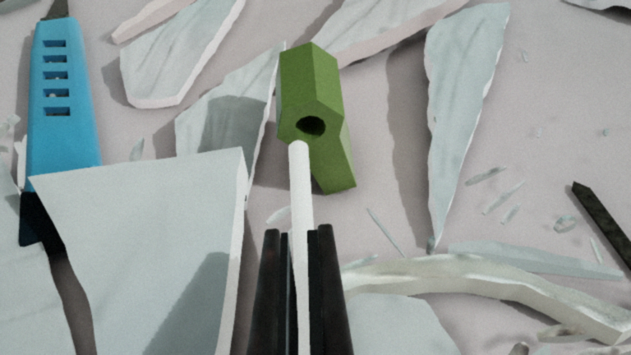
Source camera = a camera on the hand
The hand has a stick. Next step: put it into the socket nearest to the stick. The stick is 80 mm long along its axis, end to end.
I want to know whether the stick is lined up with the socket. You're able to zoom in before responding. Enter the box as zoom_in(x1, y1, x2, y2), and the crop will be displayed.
zoom_in(220, 80, 360, 220)
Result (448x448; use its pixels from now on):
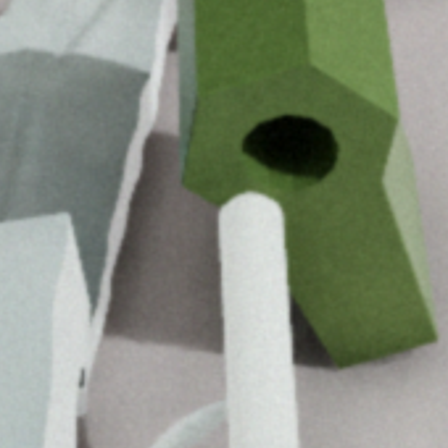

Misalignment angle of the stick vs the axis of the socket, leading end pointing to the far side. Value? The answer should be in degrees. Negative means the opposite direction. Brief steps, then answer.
If it were straight, the stick would be seen about 42° from end-on
It's seen about 55° from end-on
Its back end leans 55 - 42 = 13° to the far side, so its leading end points to the near side
Answer: -13

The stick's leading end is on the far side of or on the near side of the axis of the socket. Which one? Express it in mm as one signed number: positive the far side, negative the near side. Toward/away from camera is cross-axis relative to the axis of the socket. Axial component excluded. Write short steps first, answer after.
Leading end at (249, 202), socket at (289, 153)
Gap along the axis ≈ 0.6 mm
Pushed straight in, it lands at (249, 199)
Its miss has a component of 43.3 px to the far side
Scale that way ≈ 6.91 px/mm
Offset = 43.3 / 6.91 = 6.3 mm
Answer: 6.3

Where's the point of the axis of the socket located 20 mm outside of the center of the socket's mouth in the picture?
(299, 280)

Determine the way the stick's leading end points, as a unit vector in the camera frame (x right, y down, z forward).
[-0.06, -0.84, 0.53]
